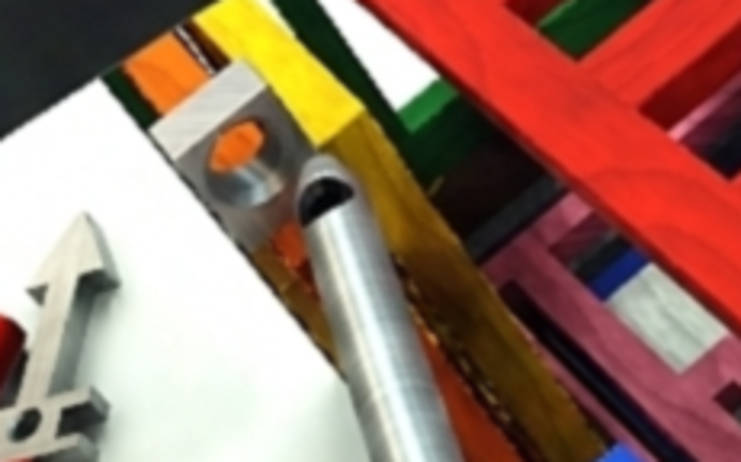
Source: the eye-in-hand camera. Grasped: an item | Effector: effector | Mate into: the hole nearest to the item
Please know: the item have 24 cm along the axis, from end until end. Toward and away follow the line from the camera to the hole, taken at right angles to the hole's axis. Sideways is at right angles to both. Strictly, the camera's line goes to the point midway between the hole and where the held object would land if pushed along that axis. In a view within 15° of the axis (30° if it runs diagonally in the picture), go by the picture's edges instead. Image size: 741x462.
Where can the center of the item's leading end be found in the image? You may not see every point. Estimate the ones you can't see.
(321, 171)
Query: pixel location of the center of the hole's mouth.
(250, 161)
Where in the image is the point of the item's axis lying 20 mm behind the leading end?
(356, 277)
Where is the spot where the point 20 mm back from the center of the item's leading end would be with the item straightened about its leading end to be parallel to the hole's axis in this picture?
(401, 257)
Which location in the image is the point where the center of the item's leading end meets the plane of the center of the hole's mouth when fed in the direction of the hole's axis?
(282, 129)
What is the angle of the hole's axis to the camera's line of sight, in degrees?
35
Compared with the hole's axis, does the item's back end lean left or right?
Left
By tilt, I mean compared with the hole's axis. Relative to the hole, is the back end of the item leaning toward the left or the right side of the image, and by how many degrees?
Toward the left side, 14 degrees
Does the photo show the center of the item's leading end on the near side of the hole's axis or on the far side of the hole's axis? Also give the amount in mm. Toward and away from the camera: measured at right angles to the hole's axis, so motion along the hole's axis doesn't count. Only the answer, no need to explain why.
0.3 mm to the near side
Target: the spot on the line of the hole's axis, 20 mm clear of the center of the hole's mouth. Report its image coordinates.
(322, 244)
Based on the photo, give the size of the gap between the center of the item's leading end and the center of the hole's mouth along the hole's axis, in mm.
10.7
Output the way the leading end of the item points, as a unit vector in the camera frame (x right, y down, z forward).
[-0.23, -0.50, 0.83]
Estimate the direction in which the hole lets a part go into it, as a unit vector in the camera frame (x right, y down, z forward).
[-0.46, -0.41, 0.79]
